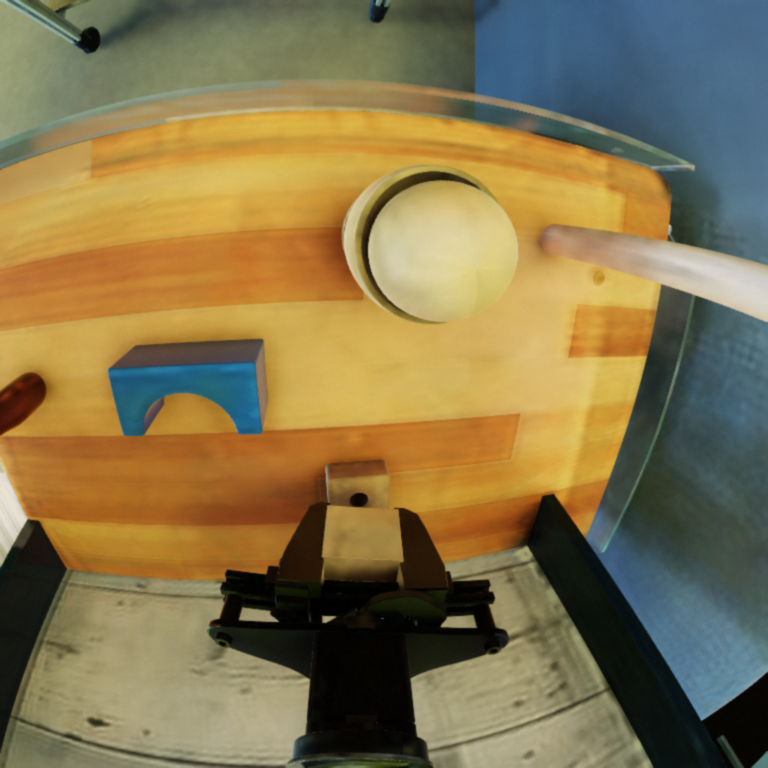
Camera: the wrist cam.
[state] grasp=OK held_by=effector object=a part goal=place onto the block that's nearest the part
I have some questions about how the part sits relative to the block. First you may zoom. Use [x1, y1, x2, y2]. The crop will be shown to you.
[300, 420, 460, 580]
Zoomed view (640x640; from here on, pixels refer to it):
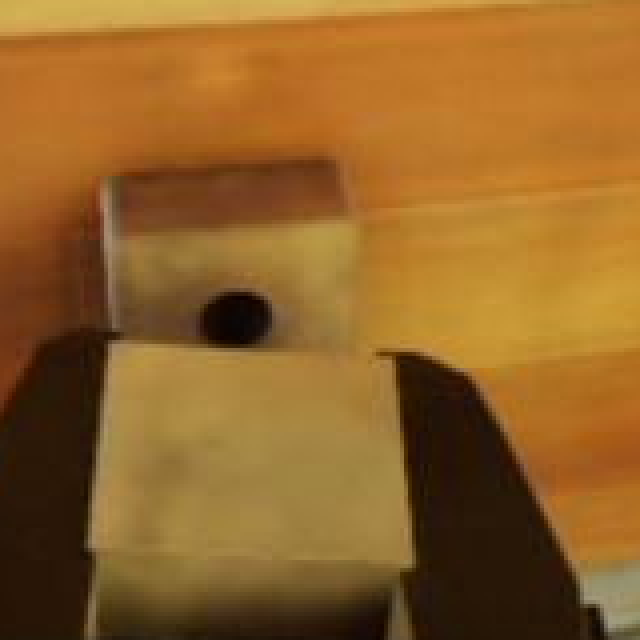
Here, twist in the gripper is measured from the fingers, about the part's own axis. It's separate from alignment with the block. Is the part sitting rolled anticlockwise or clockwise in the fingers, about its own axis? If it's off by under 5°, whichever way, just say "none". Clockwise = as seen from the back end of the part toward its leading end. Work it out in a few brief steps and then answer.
Across its leading end, its midline runs from (107,436) to (378,450)
Square in the fingers, that would run from (107,437) to (378,448)
So it's rolled about 1° clockwise
=> none
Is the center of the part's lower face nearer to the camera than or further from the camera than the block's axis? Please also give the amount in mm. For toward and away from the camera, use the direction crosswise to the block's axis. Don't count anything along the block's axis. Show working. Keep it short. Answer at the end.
Leading end at (243,444), block at (237,325)
Gap along the axis ≈ 23.2 mm
Pushed straight on, it lands at (217,310)
Its miss has a component of 18.3 px nearer to the camera
Scale that way ≈ 6.18 px/mm
Offset = 18.3 / 6.18 = 3.0 mm
=> 3.0 mm nearer
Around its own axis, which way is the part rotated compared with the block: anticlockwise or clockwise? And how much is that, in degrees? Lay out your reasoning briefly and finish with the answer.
Across its leading end, its midline runs from (107,436) to (378,450)
Matched to the block, that would run from (108,443) to (378,443)
So it's rolled about 4° clockwise
=> 4° clockwise
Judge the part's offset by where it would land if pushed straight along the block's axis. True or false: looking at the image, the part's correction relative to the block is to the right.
True
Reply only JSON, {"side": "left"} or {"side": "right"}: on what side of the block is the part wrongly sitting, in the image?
{"side": "left"}
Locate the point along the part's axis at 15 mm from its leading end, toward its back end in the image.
(242,546)
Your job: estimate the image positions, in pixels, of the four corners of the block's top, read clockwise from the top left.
(106,240), (364,219), (357,399), (120,422)
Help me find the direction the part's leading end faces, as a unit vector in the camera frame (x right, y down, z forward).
[-0.04, -0.41, 0.91]
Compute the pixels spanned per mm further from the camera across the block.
6.1
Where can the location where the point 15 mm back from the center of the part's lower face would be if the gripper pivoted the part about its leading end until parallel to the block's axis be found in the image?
(263,545)
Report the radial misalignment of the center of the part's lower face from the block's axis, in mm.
3.6
